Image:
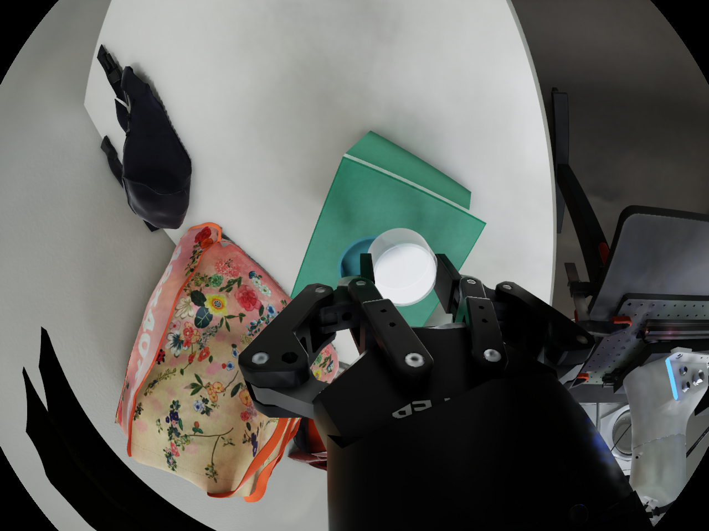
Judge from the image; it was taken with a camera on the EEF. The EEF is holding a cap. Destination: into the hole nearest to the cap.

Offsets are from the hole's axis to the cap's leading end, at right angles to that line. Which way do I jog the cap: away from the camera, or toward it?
away

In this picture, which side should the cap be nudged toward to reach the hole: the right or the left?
It should be nudged toward the left.

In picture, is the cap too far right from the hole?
Yes

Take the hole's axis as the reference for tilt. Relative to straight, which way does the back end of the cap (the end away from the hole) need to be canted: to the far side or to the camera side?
Far side

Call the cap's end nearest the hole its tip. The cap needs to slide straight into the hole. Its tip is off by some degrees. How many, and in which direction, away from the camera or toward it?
5 degrees, away from the camera.
